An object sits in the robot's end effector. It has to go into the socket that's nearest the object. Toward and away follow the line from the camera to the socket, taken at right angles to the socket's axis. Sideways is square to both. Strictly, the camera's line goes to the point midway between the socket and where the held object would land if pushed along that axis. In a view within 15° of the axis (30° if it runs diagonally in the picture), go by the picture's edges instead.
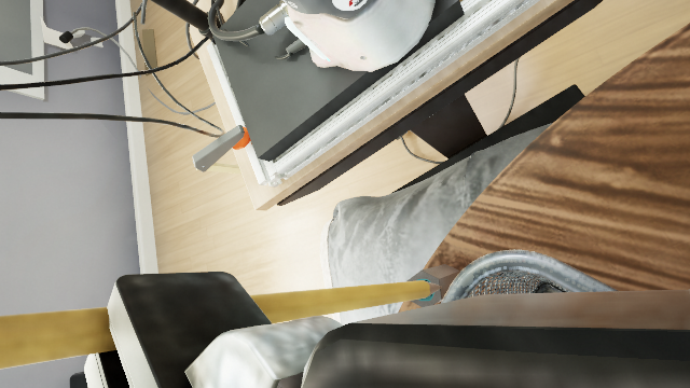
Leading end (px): (440, 286)
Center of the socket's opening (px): (423, 289)
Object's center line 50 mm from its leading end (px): (376, 294)
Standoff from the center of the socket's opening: 1.1 mm
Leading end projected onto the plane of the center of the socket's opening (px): (441, 286)
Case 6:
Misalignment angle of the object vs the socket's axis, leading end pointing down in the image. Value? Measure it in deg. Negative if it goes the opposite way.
+7
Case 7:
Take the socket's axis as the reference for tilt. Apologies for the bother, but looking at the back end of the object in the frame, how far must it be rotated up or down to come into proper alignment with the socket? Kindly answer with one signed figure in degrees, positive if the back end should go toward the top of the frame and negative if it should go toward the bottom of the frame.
-7°
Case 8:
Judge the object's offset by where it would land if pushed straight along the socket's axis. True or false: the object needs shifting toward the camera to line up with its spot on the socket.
False
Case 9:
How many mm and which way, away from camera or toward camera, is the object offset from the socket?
8.3 mm toward the camera.
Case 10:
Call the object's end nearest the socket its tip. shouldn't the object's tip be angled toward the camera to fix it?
no
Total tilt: 10 degrees
